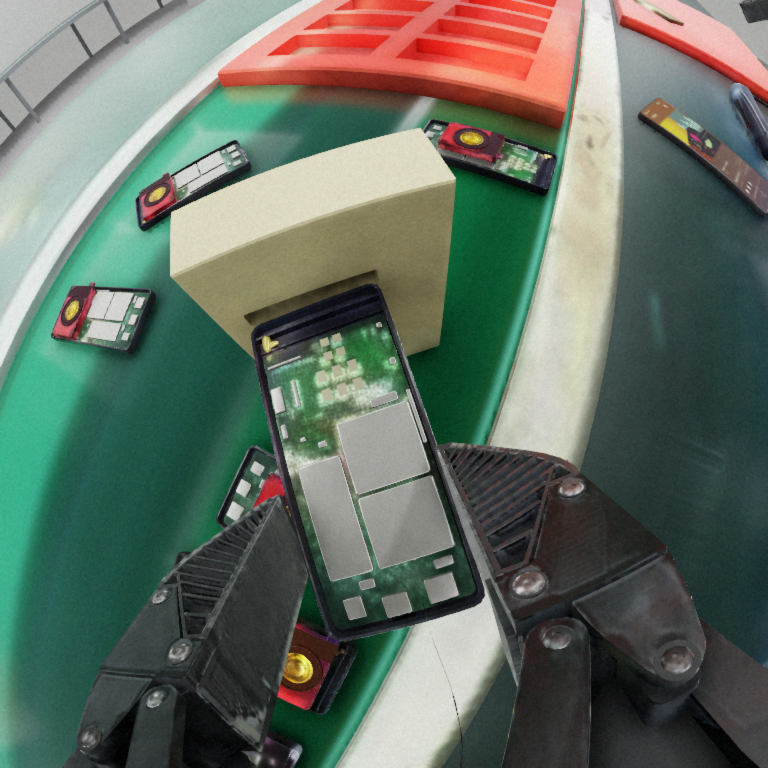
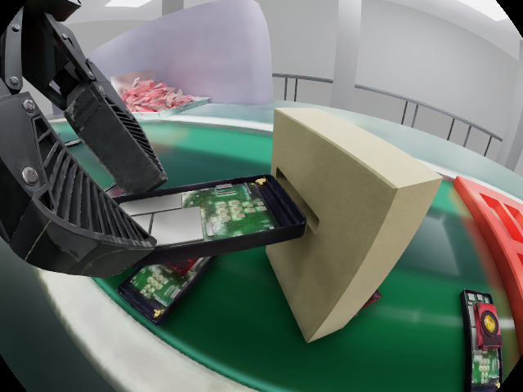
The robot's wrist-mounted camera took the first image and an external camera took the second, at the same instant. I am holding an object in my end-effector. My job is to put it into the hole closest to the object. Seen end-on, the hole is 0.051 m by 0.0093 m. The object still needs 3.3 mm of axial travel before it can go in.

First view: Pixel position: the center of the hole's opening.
(311, 298)

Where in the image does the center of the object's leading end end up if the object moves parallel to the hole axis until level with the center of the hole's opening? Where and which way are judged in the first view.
(312, 301)

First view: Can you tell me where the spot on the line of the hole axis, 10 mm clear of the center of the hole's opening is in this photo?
(317, 320)

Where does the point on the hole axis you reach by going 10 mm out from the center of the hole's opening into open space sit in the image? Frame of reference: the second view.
(275, 198)

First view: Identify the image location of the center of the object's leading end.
(314, 308)

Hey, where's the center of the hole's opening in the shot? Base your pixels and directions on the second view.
(293, 195)

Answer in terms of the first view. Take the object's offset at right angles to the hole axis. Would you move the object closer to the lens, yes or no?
Yes

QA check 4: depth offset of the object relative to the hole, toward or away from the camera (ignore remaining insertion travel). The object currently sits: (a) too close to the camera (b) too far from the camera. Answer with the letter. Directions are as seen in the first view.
b

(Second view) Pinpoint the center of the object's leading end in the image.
(287, 200)

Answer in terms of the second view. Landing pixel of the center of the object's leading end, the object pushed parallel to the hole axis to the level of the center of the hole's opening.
(293, 199)

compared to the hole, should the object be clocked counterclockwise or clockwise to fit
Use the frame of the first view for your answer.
clockwise

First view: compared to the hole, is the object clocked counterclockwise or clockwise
counterclockwise

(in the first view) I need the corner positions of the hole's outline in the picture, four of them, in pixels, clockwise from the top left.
(242, 315), (377, 268), (379, 282), (252, 326)

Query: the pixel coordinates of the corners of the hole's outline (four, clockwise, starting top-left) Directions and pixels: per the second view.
(276, 166), (319, 220), (315, 235), (275, 179)

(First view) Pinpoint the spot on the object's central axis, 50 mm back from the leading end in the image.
(352, 439)

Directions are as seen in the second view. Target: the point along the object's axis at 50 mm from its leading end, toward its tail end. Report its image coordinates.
(189, 216)
